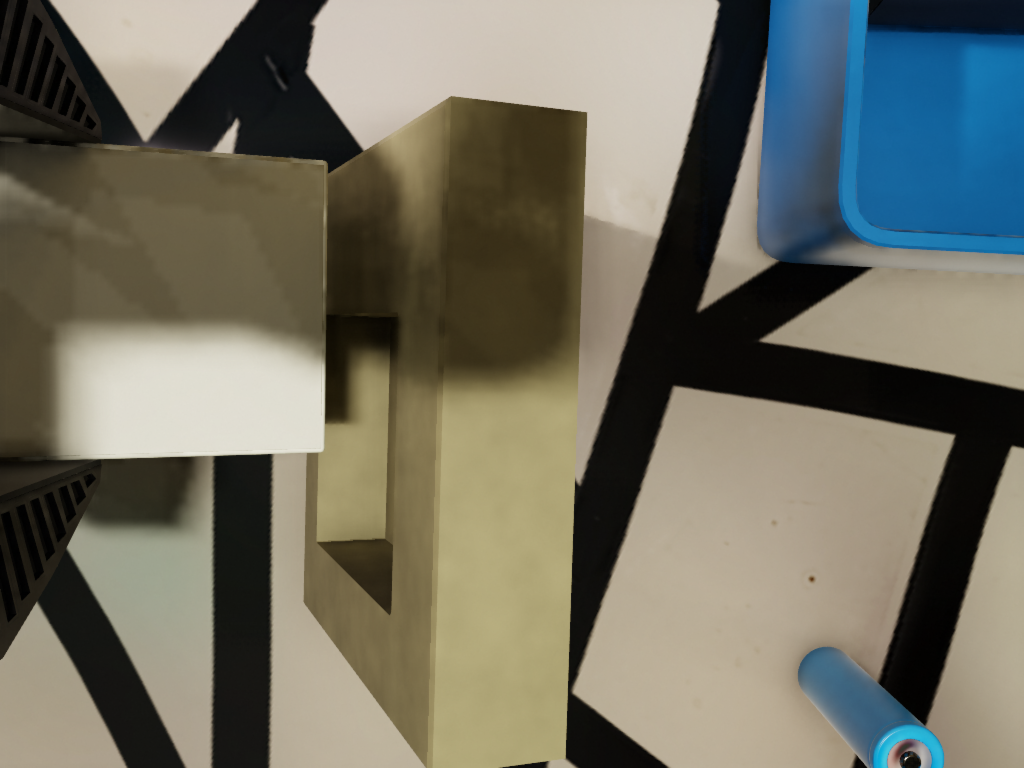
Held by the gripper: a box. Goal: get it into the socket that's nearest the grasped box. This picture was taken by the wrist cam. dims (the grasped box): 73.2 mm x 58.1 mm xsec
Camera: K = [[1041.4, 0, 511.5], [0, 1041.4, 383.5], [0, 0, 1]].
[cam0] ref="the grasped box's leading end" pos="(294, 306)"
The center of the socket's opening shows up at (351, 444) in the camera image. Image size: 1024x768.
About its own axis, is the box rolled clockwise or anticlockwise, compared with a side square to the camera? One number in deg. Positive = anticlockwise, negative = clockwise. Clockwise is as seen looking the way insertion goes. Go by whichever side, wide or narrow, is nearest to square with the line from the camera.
0
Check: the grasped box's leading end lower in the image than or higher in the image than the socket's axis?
higher
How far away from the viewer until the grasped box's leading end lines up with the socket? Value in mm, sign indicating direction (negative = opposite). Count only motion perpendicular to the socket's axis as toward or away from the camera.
-3.2
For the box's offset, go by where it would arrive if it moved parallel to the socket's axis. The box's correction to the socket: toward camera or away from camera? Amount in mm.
Toward camera, 3.2 mm.
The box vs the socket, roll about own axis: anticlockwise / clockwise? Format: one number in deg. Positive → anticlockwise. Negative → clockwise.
-1
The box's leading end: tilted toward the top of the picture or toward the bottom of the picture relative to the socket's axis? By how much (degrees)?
up, 1 degree
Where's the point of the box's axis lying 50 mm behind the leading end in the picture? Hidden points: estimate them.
(58, 301)
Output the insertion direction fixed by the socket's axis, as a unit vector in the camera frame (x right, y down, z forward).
[0.93, 0.01, 0.37]
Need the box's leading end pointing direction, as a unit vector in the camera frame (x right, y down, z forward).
[0.93, -0.01, 0.38]
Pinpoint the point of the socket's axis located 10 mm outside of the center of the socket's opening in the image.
(308, 445)
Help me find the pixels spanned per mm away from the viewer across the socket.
1.0
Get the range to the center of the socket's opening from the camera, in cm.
24.6 cm
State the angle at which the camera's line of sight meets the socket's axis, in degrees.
77 degrees
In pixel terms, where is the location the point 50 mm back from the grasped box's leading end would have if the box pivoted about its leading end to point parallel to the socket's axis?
(58, 297)
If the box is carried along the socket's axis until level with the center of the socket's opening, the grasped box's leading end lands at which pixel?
(350, 308)
